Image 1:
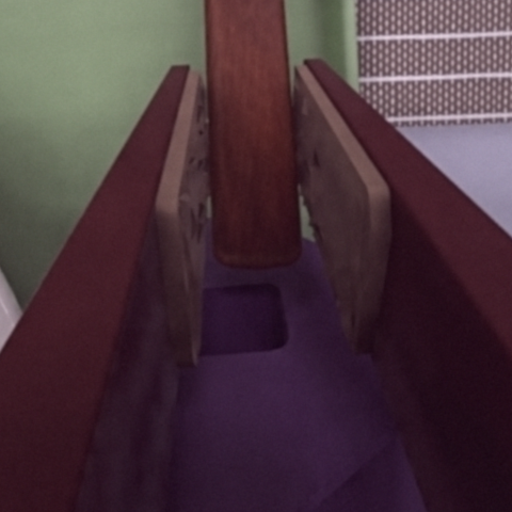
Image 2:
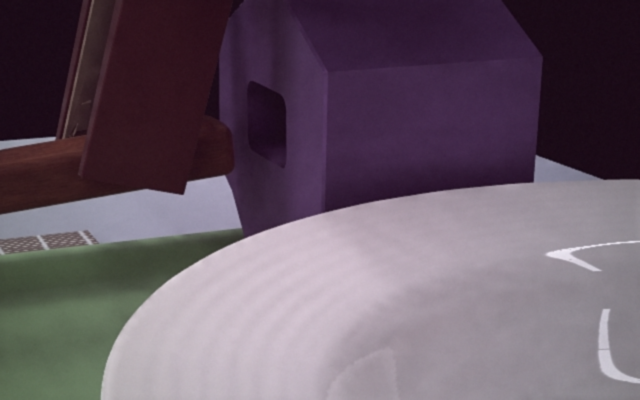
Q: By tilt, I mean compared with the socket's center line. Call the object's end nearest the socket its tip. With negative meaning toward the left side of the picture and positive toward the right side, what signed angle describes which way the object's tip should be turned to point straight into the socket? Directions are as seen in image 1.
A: +2°
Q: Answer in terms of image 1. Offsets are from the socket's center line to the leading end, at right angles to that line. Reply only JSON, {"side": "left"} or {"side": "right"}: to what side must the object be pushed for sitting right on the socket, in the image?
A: {"side": "left"}
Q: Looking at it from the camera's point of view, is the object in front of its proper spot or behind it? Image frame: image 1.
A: behind
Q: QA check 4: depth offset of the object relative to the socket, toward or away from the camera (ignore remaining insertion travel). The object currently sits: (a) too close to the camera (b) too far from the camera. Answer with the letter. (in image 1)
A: b
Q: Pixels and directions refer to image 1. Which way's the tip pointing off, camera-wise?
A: Toward the camera.
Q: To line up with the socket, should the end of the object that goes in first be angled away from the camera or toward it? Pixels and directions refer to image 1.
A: away
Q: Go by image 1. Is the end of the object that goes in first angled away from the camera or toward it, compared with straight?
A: toward
